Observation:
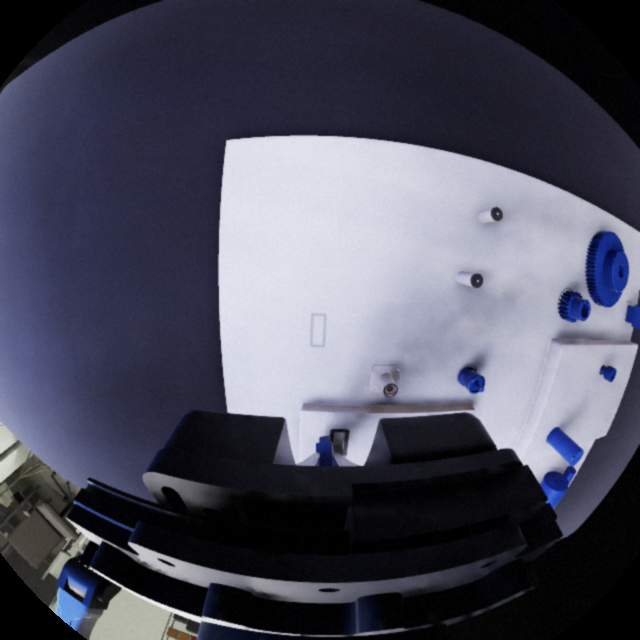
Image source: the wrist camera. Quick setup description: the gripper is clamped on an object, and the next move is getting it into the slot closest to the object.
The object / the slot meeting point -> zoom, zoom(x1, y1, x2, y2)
zoom(280, 390, 380, 490)
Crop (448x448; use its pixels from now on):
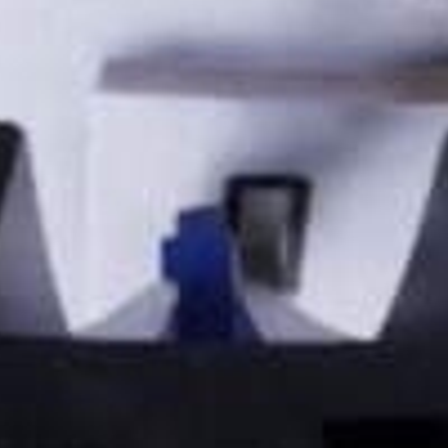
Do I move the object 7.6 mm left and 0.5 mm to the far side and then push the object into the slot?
Not yet. That move goes the wrong way. Tilt the object's back end 8 deg to the far side, pivoting on its leading end. Roll it 12 deg clockwise, as seen from its back end. Move the object 7.6 mm right and 0.5 mm to the far side. Then slide it straight in.
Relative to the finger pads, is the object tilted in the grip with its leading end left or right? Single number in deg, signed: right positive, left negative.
1
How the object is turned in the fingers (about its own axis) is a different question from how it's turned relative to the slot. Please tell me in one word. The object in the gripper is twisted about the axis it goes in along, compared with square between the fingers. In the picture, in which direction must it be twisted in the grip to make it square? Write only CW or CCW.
CW
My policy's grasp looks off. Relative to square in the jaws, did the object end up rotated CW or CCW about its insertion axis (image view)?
CCW
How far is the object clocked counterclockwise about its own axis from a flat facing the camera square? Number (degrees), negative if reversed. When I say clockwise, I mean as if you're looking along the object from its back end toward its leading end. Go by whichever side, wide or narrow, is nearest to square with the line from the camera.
10
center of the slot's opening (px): (262, 241)
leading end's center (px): (209, 260)
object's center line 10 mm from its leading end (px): (208, 299)
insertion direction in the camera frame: [0.03, -0.23, 0.97]
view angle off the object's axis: 33 deg
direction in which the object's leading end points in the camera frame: [0.04, -0.10, 0.99]
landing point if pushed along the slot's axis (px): (210, 240)
